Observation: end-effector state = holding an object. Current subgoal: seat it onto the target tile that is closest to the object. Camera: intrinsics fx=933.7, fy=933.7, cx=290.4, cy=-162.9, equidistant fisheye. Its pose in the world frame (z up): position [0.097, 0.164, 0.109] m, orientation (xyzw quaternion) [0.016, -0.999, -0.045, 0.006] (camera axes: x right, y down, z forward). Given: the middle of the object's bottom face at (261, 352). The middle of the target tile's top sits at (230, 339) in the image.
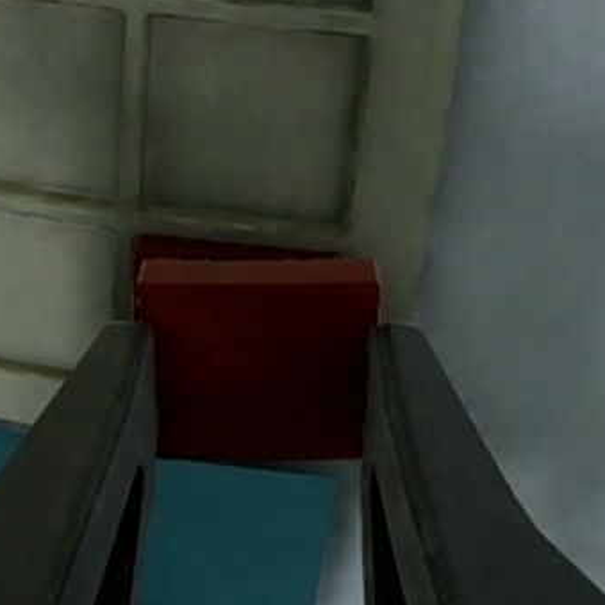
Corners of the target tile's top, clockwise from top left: (132, 248), (340, 264), (321, 418), (130, 403)
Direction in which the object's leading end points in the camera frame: [-0.02, -0.06, 1.00]
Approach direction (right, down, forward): [-0.01, -0.09, 1.00]
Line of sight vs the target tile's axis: 36°
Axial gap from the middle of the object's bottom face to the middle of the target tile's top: 11.8 mm
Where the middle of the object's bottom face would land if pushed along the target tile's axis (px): (262, 297)
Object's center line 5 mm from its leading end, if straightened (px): (260, 378)
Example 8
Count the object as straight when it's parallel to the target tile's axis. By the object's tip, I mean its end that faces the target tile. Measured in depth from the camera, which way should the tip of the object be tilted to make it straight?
Toward the camera
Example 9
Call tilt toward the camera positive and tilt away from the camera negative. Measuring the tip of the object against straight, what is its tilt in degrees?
-2°
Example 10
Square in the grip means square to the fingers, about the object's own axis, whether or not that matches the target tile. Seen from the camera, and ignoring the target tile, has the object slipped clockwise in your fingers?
No
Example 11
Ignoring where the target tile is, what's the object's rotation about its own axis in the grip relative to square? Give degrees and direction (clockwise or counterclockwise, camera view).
2° counterclockwise
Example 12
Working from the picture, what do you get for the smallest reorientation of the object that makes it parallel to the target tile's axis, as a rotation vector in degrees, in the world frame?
[-2, 0, 0]
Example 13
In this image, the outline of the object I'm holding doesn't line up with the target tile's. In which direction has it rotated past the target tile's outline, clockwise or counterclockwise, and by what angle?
Counterclockwise, 5°.
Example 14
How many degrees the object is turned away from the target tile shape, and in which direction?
5° counterclockwise
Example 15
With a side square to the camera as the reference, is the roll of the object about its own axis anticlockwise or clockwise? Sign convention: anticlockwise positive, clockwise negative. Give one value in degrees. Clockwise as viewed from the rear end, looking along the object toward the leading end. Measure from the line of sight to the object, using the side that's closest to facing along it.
+2
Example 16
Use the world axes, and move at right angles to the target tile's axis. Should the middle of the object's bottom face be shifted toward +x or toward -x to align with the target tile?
+x
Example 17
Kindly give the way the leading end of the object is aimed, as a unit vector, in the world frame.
[0.00, 0.03, -1.00]
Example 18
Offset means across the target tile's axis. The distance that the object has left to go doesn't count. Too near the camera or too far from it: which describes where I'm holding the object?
Too near the camera.
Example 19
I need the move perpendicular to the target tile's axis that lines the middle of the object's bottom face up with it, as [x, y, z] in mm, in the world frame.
[3.9, 6.9, 0.0]
